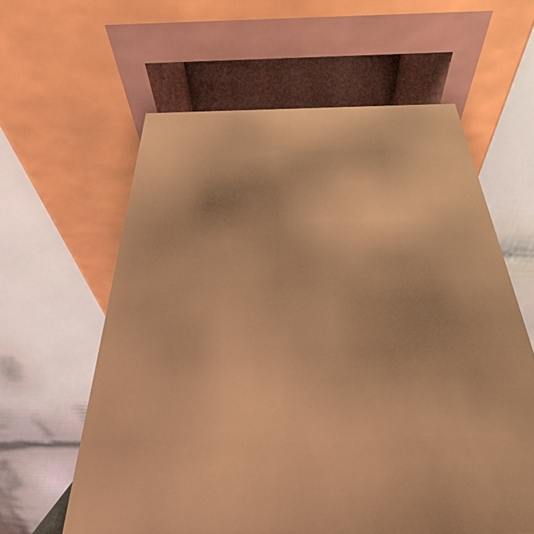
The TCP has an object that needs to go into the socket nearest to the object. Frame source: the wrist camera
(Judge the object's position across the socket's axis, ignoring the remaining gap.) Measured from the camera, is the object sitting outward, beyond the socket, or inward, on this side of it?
Outward
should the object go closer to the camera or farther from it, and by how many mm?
closer to the camera, 4 mm
